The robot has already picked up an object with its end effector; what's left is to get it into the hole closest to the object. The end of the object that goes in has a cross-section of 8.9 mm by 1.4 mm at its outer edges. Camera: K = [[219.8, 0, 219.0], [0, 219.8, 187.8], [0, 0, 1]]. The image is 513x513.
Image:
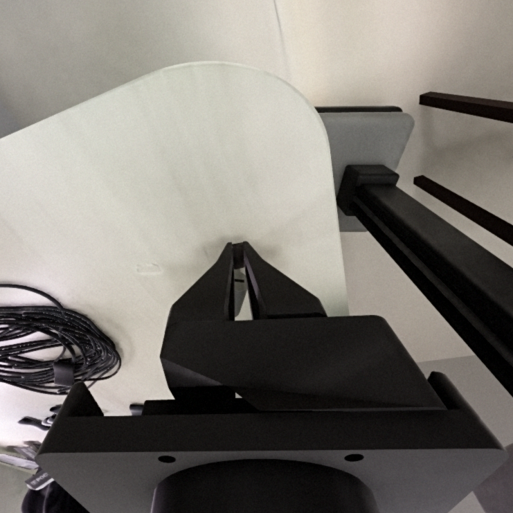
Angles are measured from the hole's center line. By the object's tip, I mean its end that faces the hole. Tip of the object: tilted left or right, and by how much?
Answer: Right by 17°

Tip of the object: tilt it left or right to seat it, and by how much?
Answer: Left by 17°

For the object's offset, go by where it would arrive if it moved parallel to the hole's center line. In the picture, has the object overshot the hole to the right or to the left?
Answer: It has overshot to the left.

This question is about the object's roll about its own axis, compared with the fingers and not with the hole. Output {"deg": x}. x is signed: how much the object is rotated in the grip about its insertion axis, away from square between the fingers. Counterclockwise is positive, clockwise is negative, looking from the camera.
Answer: {"deg": 9}

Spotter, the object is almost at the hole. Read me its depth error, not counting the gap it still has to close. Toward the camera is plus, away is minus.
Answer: +2.9 mm

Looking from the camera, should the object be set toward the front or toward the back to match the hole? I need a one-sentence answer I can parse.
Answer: It should be set toward the back.

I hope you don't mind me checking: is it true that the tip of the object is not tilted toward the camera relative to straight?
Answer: No

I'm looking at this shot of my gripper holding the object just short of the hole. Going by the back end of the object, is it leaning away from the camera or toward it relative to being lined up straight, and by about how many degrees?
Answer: Away from the camera, 4°

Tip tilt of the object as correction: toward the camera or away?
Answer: As correction, the tip should be tilted 4° away from the camera.
